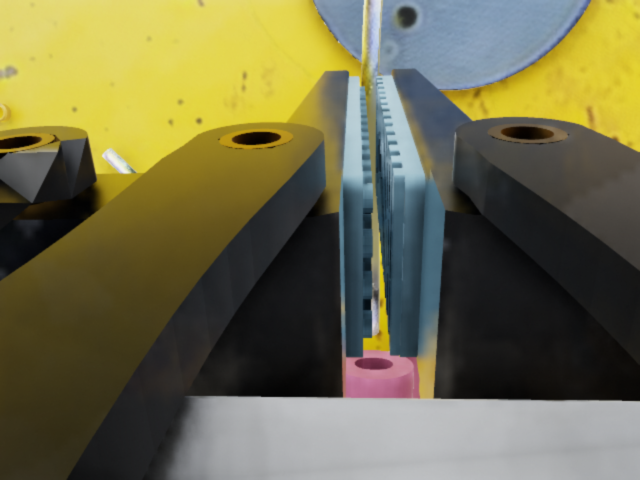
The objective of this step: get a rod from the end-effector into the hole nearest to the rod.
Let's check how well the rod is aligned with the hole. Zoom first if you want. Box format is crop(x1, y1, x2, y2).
crop(210, 180, 470, 440)
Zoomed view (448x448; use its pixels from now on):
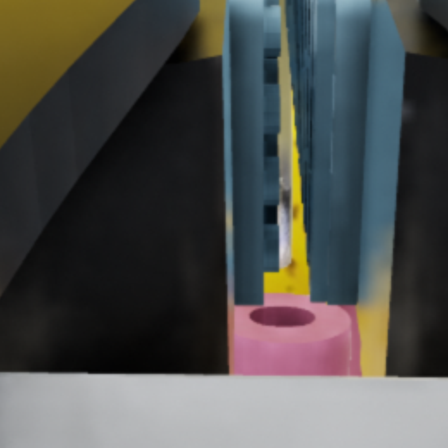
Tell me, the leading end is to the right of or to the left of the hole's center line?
left
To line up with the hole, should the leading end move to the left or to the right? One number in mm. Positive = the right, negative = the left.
+0.7
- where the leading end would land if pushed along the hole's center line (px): (277, 326)
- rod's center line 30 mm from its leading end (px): (282, 55)
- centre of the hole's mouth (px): (282, 316)
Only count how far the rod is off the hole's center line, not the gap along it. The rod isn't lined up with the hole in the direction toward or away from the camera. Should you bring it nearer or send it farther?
Farther
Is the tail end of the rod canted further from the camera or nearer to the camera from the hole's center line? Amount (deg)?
nearer, 16 deg
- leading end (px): (278, 262)
